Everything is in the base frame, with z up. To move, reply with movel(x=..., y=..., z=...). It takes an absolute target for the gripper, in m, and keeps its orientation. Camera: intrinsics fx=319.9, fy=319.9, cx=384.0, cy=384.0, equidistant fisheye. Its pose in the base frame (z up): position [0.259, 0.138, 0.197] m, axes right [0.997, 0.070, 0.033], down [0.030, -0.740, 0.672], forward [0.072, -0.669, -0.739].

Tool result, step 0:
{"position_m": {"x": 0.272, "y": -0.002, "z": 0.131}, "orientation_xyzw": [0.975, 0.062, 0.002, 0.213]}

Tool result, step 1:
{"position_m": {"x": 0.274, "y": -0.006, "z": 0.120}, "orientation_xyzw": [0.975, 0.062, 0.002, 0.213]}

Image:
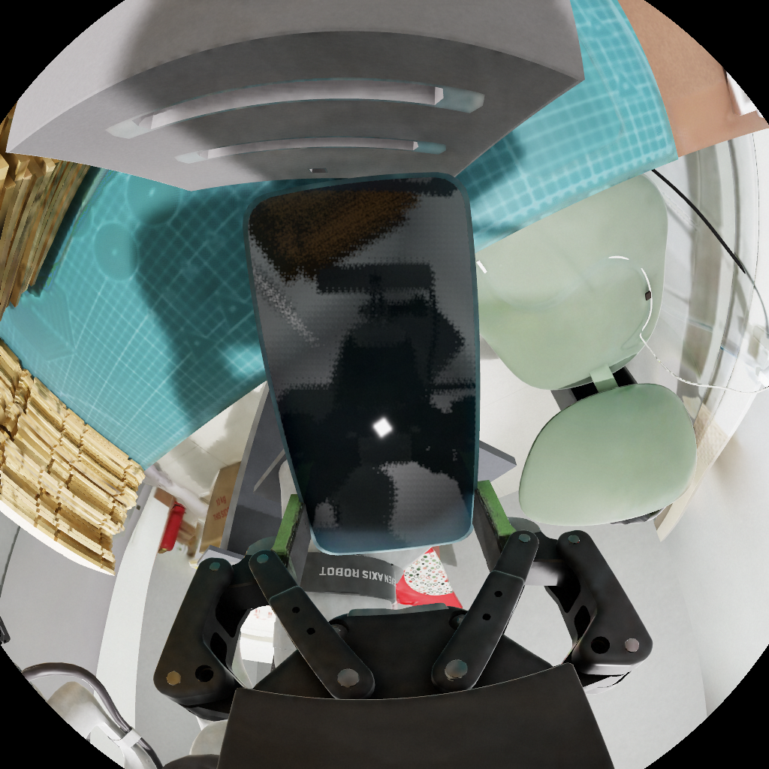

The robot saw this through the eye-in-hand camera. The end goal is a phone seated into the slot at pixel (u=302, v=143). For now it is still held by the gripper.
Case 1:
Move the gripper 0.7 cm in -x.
movel(x=0.267, y=-0.006, z=0.120)
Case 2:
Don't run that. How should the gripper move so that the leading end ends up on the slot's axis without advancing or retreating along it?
movel(x=0.255, y=-0.006, z=0.120)
